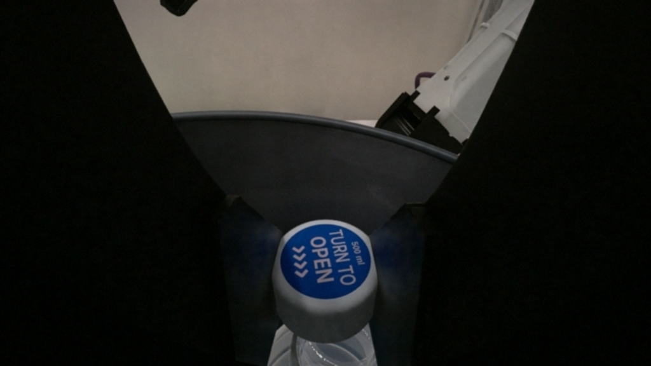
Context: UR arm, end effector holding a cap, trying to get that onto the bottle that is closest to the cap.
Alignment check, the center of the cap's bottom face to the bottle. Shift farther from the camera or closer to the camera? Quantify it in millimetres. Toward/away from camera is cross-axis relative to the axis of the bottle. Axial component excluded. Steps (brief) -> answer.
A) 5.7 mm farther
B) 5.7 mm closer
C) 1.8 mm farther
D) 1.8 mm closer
Leading end at (325, 290), bottle at (345, 322)
Gap along the axis ≈ 4.5 mm
Pushed straight on, it lands at (324, 298)
Its miss has a component of 17.5 px farther from the camera
Scale that way ≈ 3.09 px/mm
Offset = 17.5 / 3.09 = 5.7 mm
=> B

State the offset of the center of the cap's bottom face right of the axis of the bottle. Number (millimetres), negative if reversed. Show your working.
Leading end at (325, 290), bottle at (345, 322)
Gap along the axis ≈ 4.5 mm
Pushed straight on, it lands at (324, 298)
Its miss has a component of 25.4 px left
Scale that way ≈ 3.29 px/mm
Offset = 25.4 / 3.29 = 7.7 mm
=> -7.7

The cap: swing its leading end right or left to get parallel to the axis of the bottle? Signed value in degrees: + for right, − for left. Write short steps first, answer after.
Leading end at (325, 290)
10 mm back along its center line: (325, 271)
If it were straight, that would be at (328, 271)
The difference has a component of 3.1 px left
At about 3.52 px/mm, that's 3.1 / 3.52 = 0.9 mm
Its tail end leans asin(0.9 / 10) = 5° that way, so its leading end points right
=> -5

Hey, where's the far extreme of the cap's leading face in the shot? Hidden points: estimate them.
(335, 250)

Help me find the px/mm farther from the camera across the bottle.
3.3

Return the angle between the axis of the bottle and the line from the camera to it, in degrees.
28°

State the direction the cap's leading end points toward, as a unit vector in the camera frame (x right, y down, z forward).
[0.00, 0.78, 0.63]
